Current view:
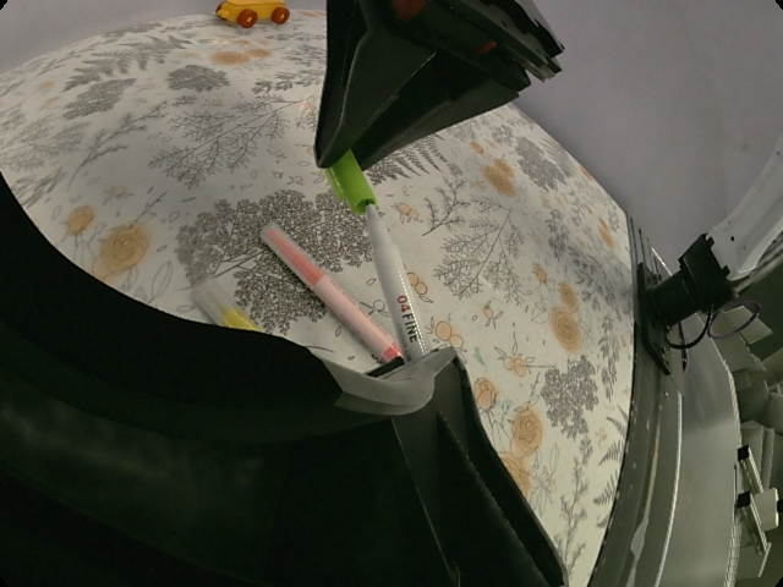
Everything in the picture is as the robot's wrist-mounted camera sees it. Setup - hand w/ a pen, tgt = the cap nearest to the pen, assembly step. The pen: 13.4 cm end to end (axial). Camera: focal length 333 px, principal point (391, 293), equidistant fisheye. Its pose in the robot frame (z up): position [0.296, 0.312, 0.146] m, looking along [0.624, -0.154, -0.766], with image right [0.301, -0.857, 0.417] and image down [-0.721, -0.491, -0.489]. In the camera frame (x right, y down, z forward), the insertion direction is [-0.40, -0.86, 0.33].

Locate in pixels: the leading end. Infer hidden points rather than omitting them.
(367, 199)

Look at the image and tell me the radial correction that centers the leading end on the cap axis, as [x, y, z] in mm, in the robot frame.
[0.6, -0.6, -4.5]

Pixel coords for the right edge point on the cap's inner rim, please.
(373, 201)

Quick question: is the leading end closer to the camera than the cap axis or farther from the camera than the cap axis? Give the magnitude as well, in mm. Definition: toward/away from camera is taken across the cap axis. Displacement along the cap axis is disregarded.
closer, 4.1 mm

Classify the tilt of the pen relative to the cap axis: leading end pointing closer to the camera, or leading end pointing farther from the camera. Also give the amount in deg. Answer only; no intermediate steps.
closer, 2°

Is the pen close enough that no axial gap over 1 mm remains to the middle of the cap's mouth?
yes

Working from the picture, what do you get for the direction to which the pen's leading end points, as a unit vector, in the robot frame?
[0.75, 0.65, 0.11]

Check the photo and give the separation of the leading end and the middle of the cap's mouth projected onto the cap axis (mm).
0.5 mm

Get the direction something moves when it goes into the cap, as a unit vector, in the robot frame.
[0.70, 0.71, 0.00]

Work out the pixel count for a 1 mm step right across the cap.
2.4

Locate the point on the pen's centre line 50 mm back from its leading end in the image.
(405, 317)

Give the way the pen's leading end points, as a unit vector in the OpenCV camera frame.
[-0.29, -0.91, 0.28]

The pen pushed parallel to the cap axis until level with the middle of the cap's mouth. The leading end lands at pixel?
(366, 198)

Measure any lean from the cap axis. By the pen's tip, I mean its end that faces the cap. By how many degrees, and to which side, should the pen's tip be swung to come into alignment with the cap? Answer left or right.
7 degrees, left

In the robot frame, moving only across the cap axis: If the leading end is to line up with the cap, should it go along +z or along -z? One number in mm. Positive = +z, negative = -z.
-4.5

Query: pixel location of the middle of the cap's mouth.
(364, 206)

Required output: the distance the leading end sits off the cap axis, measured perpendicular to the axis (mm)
4.6 mm
